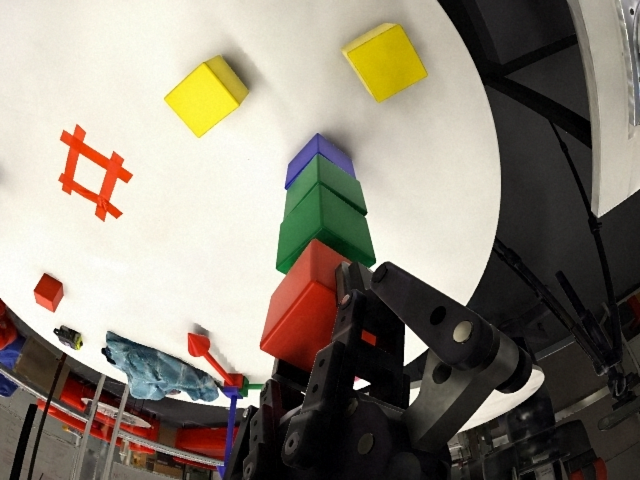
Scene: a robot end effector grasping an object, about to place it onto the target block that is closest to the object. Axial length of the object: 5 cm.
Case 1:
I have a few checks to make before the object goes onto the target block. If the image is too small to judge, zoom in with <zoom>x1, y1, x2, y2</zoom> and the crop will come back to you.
<zoom>220, 190, 460, 430</zoom>
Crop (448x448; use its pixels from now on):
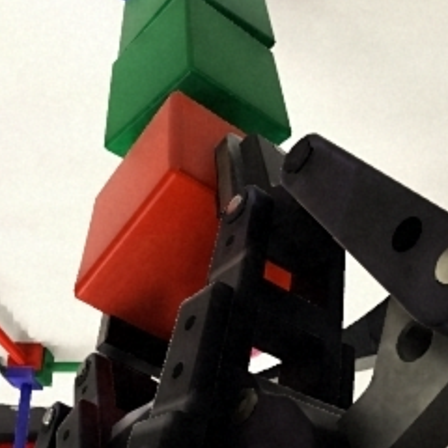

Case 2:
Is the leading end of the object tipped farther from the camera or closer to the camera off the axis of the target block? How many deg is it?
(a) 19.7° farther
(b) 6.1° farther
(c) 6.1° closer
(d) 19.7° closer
a

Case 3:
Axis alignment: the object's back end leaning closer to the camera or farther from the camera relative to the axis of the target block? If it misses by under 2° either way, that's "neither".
Closer

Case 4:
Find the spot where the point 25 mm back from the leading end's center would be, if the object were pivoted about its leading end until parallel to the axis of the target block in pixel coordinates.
[197, 246]

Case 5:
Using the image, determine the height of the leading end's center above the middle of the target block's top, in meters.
0.0187

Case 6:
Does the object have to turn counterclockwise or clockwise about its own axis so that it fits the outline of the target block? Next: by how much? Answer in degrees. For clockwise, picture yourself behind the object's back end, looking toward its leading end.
5.8° clockwise

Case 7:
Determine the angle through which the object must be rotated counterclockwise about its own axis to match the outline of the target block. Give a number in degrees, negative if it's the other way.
-5.8

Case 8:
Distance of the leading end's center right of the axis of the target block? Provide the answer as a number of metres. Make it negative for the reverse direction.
-0.0020

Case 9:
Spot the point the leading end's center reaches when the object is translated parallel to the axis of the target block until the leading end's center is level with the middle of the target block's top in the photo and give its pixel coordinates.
[192, 143]

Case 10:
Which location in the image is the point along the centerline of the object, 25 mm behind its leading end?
[195, 227]

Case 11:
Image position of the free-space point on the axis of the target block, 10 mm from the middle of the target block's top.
[199, 164]

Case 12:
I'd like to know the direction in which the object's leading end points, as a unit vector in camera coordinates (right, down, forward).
[-0.01, -0.37, 0.93]

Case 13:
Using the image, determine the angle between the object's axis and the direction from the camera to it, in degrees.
30.8

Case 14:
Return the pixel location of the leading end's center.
[194, 184]

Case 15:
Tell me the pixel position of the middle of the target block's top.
[198, 143]

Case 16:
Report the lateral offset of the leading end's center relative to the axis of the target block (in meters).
0.0020

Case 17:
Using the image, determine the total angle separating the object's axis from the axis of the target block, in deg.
19.7
